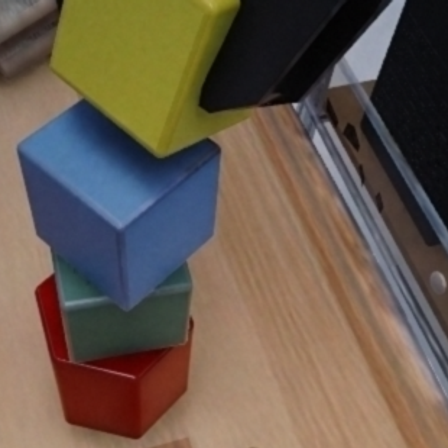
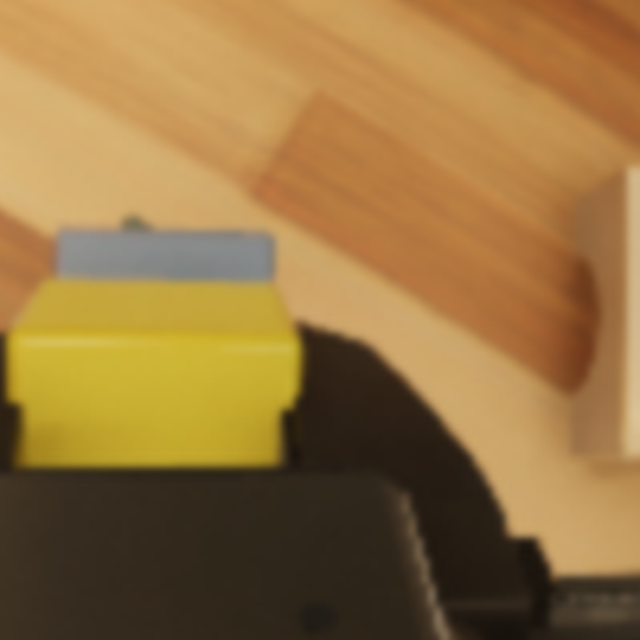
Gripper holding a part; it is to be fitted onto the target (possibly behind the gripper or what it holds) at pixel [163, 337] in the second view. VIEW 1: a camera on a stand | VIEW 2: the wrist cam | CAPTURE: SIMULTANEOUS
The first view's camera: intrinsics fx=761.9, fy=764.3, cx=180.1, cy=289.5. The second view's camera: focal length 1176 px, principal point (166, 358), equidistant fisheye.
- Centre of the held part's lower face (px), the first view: (152, 96)
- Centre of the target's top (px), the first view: (119, 144)
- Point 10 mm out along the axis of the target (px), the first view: (119, 107)
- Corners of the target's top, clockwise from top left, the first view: (12, 143), (119, 69), (224, 145), (120, 231)
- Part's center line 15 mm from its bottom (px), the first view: (177, 26)
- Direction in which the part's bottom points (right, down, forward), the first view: [-0.32, 0.66, 0.68]
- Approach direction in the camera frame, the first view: [-0.06, 0.52, 0.85]
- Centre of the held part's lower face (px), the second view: (157, 396)
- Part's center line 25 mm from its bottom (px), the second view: (148, 464)
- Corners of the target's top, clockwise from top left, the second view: (54, 224), (276, 230), (274, 452), (47, 447)
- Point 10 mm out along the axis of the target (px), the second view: (165, 328)
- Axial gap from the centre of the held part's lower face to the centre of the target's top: 8 mm
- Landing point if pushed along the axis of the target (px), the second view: (156, 400)
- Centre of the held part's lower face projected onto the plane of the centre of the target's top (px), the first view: (151, 124)
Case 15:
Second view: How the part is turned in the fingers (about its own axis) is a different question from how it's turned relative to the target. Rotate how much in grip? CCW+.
+1.6°
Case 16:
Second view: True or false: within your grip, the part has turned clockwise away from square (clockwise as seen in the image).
True
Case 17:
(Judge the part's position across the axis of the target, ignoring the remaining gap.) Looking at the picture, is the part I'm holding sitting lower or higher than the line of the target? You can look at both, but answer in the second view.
lower
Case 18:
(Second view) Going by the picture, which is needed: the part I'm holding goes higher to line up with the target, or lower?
higher
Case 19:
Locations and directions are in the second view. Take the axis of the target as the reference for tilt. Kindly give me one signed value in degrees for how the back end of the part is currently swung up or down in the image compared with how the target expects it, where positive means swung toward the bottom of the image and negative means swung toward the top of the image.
+19.5°
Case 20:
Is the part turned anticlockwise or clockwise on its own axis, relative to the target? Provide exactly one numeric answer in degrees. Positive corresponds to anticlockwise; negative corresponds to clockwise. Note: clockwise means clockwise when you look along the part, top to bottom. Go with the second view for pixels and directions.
0.1
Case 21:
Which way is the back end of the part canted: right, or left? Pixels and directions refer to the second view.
It's canted left.
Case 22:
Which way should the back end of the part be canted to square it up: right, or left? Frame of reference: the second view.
It should be canted right.
